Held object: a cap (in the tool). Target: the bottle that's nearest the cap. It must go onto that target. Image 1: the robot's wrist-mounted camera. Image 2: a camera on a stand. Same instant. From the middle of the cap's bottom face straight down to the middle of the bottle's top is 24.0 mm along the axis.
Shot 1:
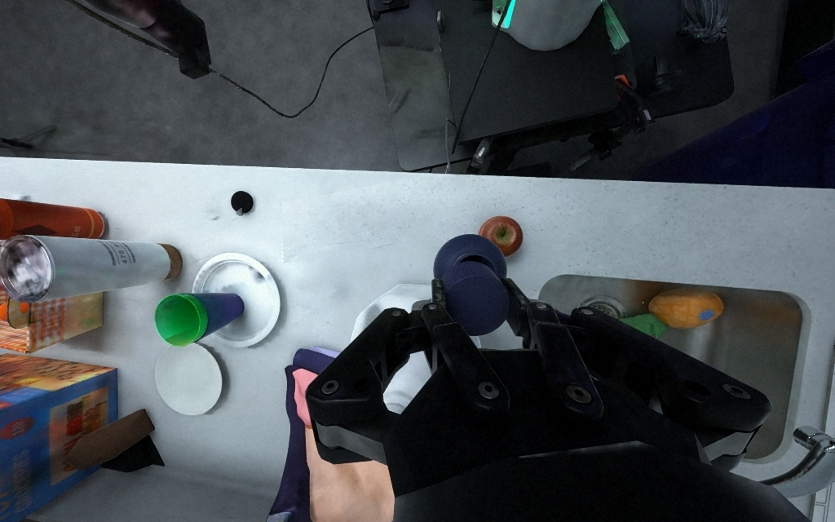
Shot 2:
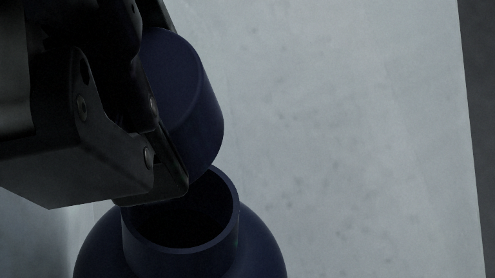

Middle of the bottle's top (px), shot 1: (474, 275)
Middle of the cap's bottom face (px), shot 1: (468, 288)
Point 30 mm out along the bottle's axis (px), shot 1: (479, 279)
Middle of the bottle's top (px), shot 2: (180, 204)
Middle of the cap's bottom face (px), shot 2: (154, 137)
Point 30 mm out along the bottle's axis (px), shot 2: (180, 143)
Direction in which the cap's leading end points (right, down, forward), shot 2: [0.21, 0.53, 0.82]
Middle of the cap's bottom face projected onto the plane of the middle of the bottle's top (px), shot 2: (156, 186)
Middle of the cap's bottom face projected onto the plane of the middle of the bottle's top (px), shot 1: (465, 284)

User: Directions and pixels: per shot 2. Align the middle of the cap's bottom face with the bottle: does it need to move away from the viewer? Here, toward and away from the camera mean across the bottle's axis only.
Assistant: No

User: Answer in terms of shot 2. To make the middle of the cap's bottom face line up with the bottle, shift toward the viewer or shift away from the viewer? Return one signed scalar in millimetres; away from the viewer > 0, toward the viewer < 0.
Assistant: -7.0

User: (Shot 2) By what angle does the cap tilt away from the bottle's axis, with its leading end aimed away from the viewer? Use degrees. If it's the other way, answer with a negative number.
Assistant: 4.8

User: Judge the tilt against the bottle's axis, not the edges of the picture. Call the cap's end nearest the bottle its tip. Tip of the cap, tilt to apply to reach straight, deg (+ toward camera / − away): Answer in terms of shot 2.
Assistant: 4.8°

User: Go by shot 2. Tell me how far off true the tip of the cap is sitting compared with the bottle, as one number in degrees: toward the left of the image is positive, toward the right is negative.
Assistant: -14.6°

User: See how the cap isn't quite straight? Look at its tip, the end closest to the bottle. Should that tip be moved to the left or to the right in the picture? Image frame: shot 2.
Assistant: Left
